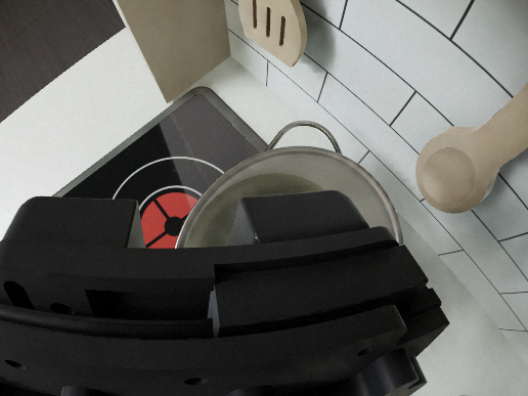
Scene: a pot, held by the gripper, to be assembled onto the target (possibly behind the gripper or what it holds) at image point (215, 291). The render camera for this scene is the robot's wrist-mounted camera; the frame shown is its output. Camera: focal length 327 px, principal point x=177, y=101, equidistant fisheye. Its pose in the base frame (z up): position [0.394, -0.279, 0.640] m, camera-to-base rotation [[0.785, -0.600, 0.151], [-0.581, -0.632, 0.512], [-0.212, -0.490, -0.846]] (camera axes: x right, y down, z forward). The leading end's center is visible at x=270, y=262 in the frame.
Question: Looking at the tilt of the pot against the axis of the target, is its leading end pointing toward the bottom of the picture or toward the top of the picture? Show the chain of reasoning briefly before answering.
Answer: Leading end at x=270, y=262
10 mm back along its center line: x=275, y=263
If it were straight, that would be at x=271, y=261
The difference has a component of 2.5 px toward the bottom of the picture
At about 1.67 px/mm, that's 2.5 / 1.67 = 1.5 mm
Its tail end leans asin(1.5 / 10) = 9° that way, so its leading end points toward the top of the picture
So: up
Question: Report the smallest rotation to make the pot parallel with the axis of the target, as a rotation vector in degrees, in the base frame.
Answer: [-15, -6, 0]
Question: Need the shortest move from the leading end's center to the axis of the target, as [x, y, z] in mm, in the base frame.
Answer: [-39.7, 7.1, 0.0]
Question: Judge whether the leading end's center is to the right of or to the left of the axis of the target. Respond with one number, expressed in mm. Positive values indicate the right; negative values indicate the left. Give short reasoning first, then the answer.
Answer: Leading end at x=270, y=262, target at x=215, y=291
Gap along the axis ≈ 24.1 mm
Pushed straight on, it lands at x=268, y=262
Its miss has a component of 53.7 px to the right
Scale that way ≈ 1.49 px/mm
Offset = 53.7 / 1.49 = 36.0 mm
So: 36.0
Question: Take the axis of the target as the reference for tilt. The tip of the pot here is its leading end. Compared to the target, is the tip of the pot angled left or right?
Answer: Left.
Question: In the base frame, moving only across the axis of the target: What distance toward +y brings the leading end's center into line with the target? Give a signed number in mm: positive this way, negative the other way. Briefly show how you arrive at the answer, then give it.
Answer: Move to the right ≈ -36.1 mm, along [0.80, -0.60, 0.00]
Move toward the bottom of the picture ≈ 17.9 mm, along [-0.60, -0.80, 0.00]
y: -36.1 × -0.6 + 17.9 × -0.8 = 7.3 mm
So: 7.3
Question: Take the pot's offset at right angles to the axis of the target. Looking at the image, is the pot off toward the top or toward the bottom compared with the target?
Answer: It's off toward the top of the image.
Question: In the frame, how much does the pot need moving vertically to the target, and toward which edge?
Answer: 17.9 mm, toward the bottom edge
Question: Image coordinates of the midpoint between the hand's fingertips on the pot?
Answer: x=178, y=256
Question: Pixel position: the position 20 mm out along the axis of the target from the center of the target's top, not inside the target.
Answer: x=212, y=293
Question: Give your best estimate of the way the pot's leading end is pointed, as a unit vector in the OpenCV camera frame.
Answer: [-0.03, 0.37, 0.93]
